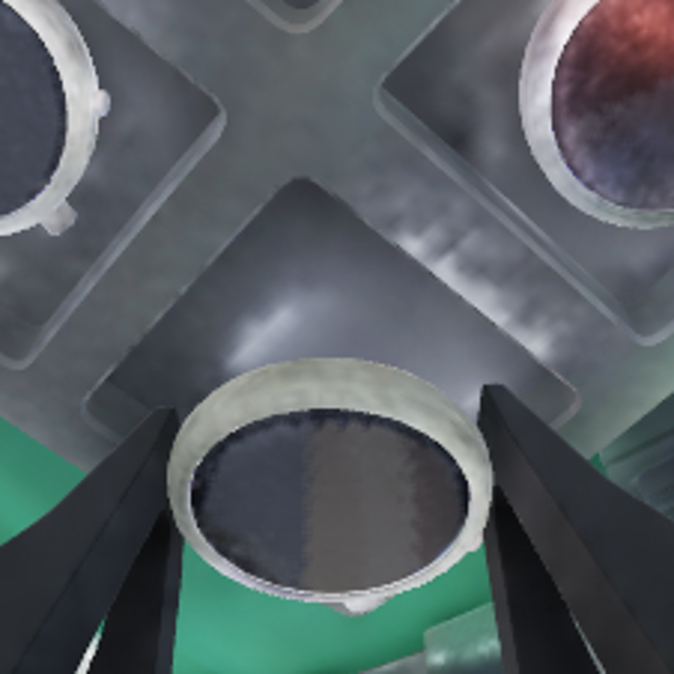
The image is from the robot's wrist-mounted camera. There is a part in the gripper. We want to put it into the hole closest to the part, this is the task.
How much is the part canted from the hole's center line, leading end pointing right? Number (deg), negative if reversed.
1
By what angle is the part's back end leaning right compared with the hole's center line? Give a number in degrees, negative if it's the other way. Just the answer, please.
-1
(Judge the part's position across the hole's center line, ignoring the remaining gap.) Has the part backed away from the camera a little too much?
No
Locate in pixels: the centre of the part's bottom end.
(330, 474)
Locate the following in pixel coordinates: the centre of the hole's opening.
(328, 415)
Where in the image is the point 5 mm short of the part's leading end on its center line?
(329, 498)
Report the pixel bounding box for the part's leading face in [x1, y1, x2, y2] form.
[176, 351, 484, 567]
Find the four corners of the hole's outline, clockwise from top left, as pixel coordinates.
(298, 166), (589, 401), (351, 577), (72, 412)
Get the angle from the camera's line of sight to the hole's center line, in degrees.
40°
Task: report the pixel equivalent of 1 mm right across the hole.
6.0
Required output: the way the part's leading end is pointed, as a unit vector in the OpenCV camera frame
[-0.03, -0.41, 0.91]
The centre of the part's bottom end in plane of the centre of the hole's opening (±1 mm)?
no
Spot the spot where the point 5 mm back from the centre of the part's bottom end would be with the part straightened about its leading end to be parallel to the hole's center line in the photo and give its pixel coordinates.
(330, 498)
